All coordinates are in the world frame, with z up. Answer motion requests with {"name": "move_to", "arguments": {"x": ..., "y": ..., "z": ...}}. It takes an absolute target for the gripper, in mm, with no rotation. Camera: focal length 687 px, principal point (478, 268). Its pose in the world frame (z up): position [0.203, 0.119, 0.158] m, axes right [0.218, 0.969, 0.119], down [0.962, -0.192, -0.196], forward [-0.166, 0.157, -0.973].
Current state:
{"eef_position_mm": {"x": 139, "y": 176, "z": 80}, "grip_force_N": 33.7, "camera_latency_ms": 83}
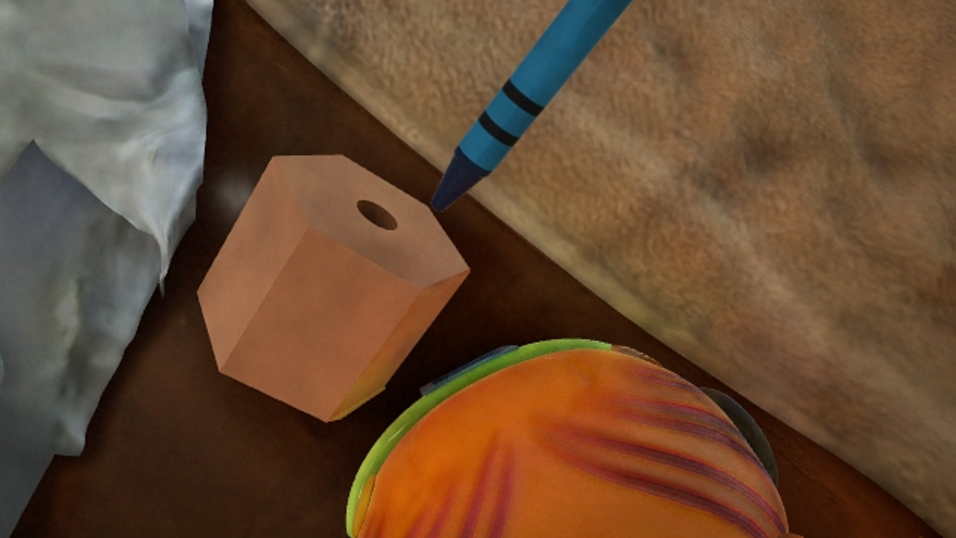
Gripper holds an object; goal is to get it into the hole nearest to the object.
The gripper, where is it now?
{"x": 139, "y": 176, "z": 80}
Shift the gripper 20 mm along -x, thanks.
{"name": "move_to", "arguments": {"x": 119, "y": 176, "z": 80}}
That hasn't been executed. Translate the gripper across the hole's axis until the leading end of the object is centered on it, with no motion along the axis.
{"name": "move_to", "arguments": {"x": 132, "y": 171, "z": 78}}
